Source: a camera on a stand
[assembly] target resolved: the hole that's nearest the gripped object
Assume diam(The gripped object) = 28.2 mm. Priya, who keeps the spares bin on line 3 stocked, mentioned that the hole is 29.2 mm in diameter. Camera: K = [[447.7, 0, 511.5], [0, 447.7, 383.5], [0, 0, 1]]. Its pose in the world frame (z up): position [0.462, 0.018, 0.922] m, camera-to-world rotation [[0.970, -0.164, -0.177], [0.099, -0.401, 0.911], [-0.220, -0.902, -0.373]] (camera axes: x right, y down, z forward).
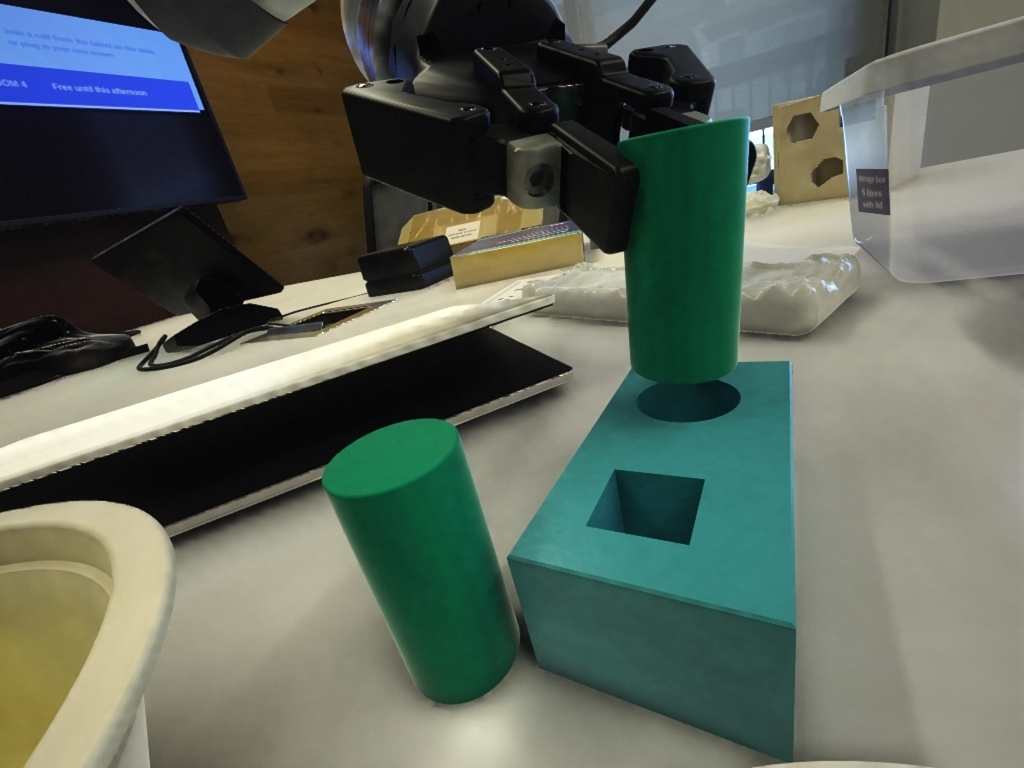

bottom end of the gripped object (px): [682, 362]
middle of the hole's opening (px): [686, 398]
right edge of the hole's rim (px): [740, 394]
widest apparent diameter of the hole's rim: 105 px
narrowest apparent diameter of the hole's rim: 44 px
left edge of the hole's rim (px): [636, 401]
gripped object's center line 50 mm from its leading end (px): [680, 169]
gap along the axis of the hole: 13 mm
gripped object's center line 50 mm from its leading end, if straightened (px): [665, 172]
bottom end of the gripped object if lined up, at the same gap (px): [682, 358]
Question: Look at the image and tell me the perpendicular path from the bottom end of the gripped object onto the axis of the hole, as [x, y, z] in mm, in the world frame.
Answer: [0.9, 3.0, 0.0]
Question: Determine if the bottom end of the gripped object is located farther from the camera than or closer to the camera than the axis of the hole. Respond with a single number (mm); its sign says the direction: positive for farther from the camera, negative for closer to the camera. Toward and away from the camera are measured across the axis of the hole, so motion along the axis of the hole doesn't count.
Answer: -3
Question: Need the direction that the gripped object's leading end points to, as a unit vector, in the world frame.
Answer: [-0.06, 0.04, -1.00]
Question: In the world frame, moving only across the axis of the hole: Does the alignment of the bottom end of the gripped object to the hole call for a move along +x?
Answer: yes
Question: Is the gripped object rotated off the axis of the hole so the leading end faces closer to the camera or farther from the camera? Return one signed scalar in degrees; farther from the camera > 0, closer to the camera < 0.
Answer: 2
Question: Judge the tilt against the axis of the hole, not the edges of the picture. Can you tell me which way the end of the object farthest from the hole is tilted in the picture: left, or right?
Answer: Right
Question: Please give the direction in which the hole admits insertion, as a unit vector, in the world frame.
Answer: [0.00, 0.00, -1.00]
